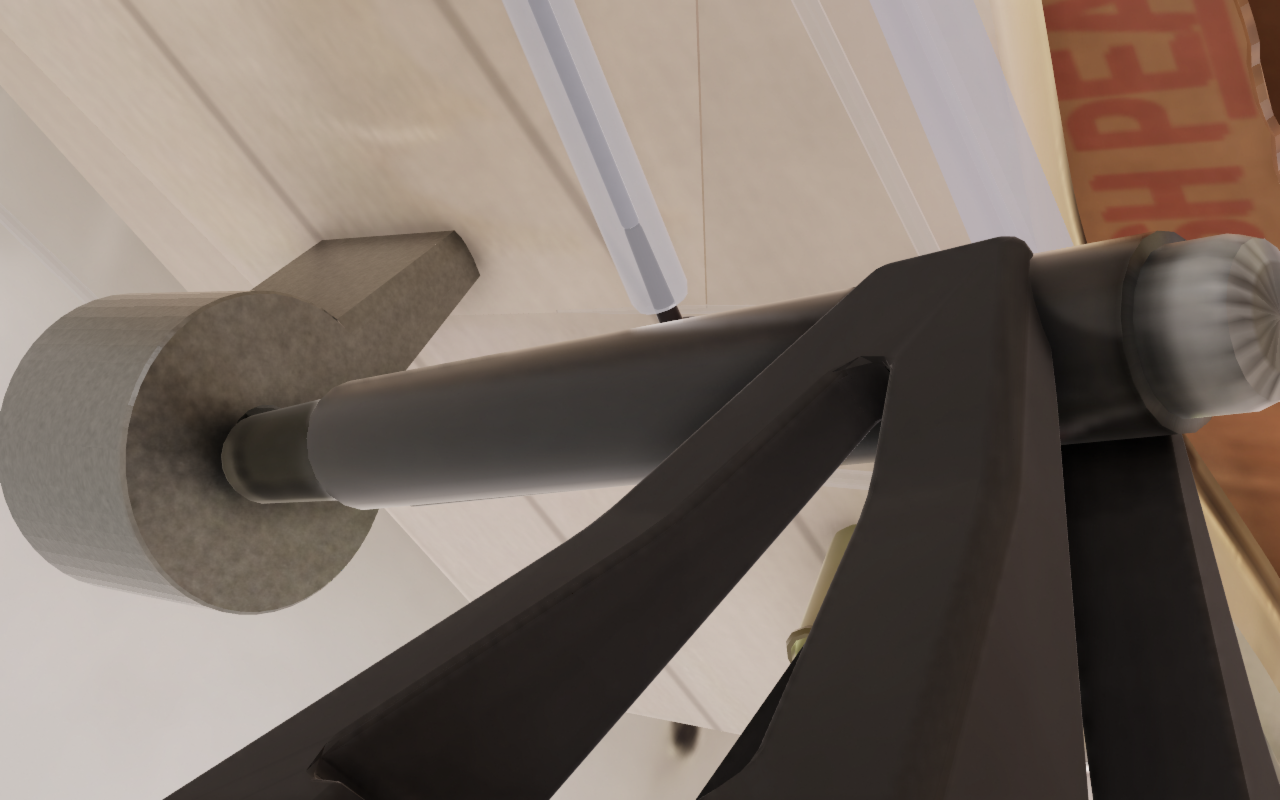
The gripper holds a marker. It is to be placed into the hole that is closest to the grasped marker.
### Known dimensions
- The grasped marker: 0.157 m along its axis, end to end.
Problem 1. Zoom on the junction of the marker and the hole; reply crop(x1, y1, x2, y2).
crop(100, 210, 550, 660)
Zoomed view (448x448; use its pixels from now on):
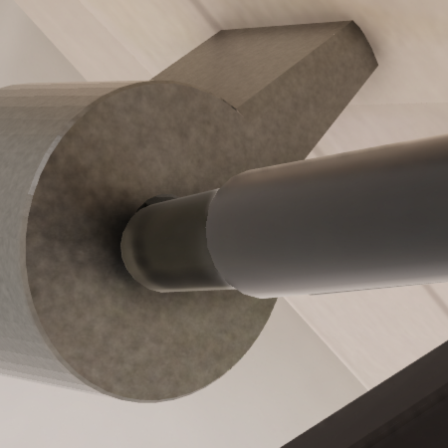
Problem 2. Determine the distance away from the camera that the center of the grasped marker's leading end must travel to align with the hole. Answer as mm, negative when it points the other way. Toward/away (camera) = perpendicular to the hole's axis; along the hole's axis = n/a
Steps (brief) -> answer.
Leading end at (154,249), hole at (167,241)
Gap along the axis ≈ 1.5 mm
Pushed straight in, it lands at (147,249)
Its miss has a component of 18.7 px closer to the camera
Scale that way ≈ 5.59 px/mm
Offset = 18.7 / 5.59 = 3.3 mm
So: 3.3
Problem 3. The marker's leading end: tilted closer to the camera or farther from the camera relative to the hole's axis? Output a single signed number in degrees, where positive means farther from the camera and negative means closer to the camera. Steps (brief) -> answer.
Leading end at (154,249)
50 mm back along its center line: (337,224)
If it were straight, that would be at (395,272)
The difference has a component of 55.5 px closer to the camera
At about 5.86 px/mm, that's 55.5 / 5.86 = 9.5 mm
Its back end leans asin(9.5 / 50) = 11° that way, so its leading end points farther from the camera
So: 11
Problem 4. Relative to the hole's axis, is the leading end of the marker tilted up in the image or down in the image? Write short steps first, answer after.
Leading end at (154,249)
50 mm back along its center line: (337,224)
If it were straight, that would be at (395,272)
The difference has a component of 42.1 px up in the image
At about 8.09 px/mm, that's 42.1 / 8.09 = 5.2 mm
Its back end leans asin(5.2 / 50) = 6° that way, so its leading end points down in the image
So: down
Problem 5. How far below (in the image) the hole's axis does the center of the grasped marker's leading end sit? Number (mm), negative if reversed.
1.3
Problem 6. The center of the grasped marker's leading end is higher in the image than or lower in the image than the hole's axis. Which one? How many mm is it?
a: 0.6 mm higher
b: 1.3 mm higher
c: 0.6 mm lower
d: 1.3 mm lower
d
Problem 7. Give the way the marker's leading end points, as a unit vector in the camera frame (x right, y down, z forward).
[-0.64, 0.09, 0.77]
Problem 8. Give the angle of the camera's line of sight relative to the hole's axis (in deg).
37 degrees
